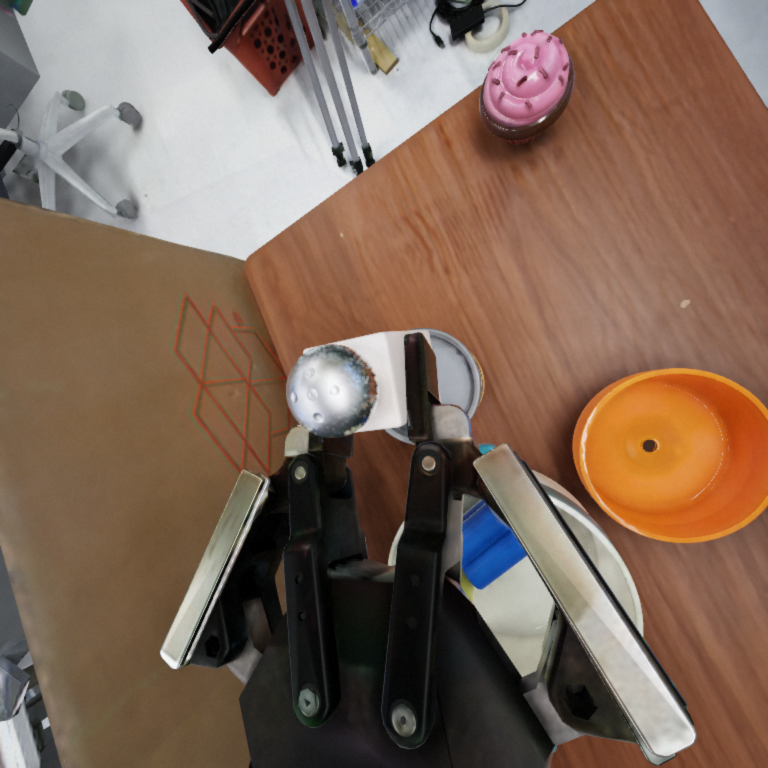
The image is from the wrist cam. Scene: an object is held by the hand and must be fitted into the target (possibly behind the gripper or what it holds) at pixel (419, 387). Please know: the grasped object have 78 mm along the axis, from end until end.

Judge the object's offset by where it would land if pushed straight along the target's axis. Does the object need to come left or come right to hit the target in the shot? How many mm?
Right, 1.2 mm

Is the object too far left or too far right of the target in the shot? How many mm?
Left, 1.2 mm

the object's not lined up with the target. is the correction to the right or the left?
to the right

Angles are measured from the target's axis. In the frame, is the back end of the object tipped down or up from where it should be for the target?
down

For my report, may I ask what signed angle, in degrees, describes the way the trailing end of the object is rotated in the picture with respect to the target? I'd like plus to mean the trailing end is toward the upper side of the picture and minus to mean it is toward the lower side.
-3°

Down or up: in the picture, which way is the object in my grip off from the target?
up
